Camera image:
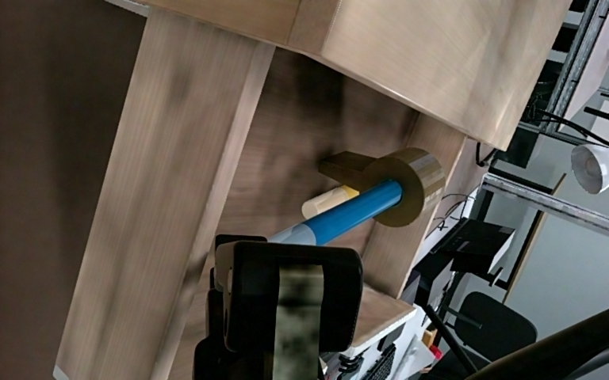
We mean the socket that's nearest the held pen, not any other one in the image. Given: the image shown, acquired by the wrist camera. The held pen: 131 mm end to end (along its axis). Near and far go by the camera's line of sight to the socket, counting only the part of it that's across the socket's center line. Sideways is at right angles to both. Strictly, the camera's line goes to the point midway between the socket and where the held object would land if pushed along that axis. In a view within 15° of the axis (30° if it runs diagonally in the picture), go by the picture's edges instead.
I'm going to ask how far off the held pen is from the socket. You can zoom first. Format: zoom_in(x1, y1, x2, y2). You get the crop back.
zoom_in(340, 120, 440, 220)
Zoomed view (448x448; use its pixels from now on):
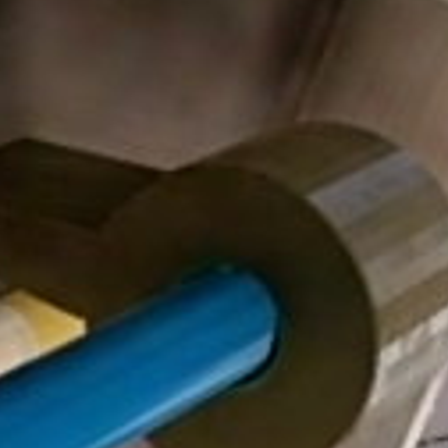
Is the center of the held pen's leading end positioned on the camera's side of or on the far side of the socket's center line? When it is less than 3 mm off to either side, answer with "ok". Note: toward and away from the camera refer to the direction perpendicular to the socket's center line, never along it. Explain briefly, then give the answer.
Leading end at (237, 315), socket at (222, 326)
Gap along the axis ≈ 2.8 mm
Pushed straight in, it lands at (246, 310)
Its miss has a component of 29.0 px towards the camera
Scale that way ≈ 6.18 px/mm
Offset = 29.0 / 6.18 = 4.7 mm
Final answer: camera's side
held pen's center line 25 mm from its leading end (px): (147, 363)
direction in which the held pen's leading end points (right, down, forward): [0.61, -0.25, 0.75]
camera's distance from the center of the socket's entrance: 30.3 cm
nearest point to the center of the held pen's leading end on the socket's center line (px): (213, 331)
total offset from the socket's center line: 4.7 mm
